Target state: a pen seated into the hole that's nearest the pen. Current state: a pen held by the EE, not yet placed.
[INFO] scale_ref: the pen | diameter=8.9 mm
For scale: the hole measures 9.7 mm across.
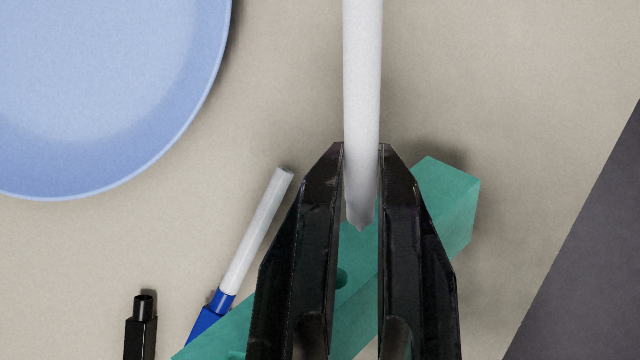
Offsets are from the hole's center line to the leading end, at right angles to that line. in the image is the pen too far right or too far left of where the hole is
too far right
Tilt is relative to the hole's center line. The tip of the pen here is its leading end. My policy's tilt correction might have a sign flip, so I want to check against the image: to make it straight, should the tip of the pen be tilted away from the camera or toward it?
The tip should be tilted toward the camera.
